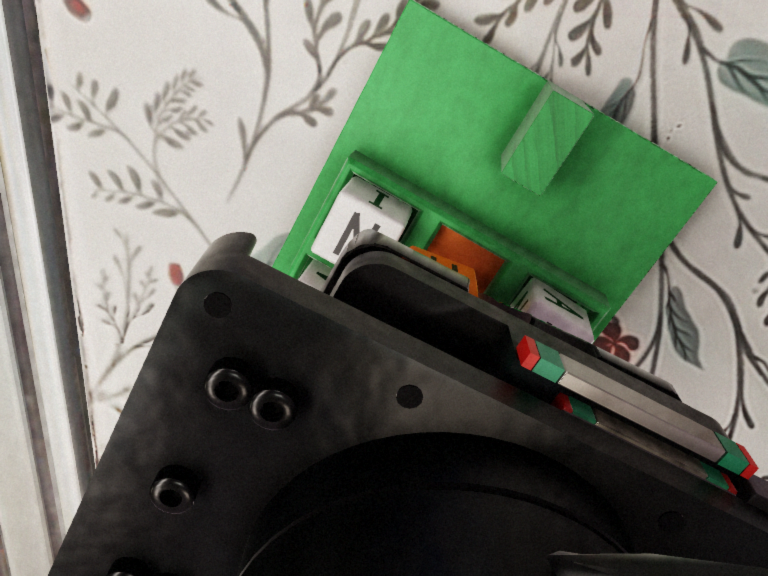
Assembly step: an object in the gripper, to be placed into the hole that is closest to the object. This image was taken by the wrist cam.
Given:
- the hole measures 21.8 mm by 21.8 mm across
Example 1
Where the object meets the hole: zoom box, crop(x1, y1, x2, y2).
crop(310, 170, 580, 440)
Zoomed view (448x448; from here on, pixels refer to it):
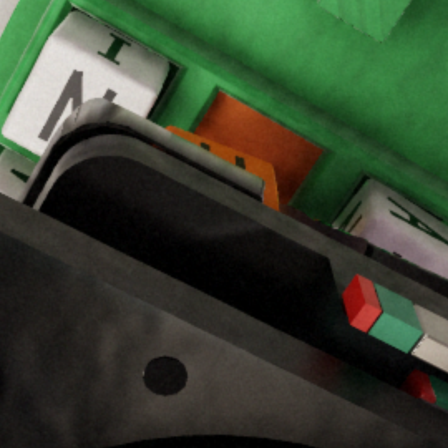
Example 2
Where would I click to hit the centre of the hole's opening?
(240, 174)
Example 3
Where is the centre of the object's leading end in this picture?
(198, 191)
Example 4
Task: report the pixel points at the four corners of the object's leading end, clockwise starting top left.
(166, 121), (276, 163), (228, 258), (123, 219)
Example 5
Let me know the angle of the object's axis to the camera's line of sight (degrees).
25.6°
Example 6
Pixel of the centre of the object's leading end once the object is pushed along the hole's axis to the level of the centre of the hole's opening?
(202, 175)
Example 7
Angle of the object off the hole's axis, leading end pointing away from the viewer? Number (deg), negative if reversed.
-3.1
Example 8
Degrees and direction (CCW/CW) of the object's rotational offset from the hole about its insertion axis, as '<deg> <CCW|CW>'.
6.7 CCW
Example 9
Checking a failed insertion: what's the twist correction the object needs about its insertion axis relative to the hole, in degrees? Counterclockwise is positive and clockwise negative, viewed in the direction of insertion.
-6.7°
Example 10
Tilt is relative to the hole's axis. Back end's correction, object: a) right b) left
b
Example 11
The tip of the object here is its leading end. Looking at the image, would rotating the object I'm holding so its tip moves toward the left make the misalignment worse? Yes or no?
Yes
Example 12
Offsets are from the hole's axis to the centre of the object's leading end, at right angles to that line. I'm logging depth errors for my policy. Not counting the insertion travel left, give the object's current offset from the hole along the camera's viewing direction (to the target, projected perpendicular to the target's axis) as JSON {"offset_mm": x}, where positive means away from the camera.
{"offset_mm": 1.7}
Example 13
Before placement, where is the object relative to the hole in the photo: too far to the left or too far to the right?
It's too far to the left.
